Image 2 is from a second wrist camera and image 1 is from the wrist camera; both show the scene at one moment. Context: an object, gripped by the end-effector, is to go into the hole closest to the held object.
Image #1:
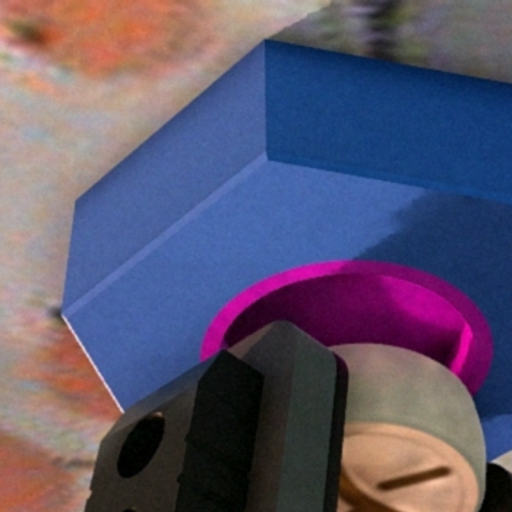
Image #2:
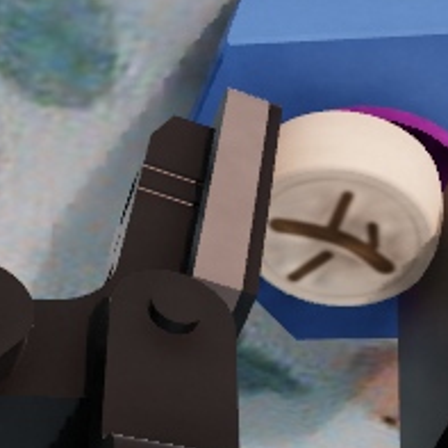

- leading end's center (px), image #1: x=358, y=421
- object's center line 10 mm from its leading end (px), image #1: x=362, y=498
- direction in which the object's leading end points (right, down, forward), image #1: [0.00, -0.70, 0.71]
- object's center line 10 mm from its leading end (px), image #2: x=336, y=239
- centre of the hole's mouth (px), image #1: x=346, y=361
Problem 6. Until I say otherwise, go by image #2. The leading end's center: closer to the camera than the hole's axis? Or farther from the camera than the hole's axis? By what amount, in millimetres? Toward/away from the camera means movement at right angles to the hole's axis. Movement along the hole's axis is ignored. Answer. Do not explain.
closer, 4.6 mm
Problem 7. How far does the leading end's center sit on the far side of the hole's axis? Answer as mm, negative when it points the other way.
-4.6
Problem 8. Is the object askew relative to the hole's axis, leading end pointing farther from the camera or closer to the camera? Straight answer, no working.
closer
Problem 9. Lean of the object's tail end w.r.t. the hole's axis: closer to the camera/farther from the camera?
farther
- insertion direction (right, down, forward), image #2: [0.10, -0.60, 0.79]
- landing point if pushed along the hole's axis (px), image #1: x=356, y=397
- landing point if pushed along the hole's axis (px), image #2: x=346, y=167
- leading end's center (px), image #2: x=343, y=182
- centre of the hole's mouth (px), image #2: x=373, y=200
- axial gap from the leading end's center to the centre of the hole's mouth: 3.2 mm
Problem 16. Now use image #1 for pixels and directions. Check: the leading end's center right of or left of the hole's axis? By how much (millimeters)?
right, 0.8 mm
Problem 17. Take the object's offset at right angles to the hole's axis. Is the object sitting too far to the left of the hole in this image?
No
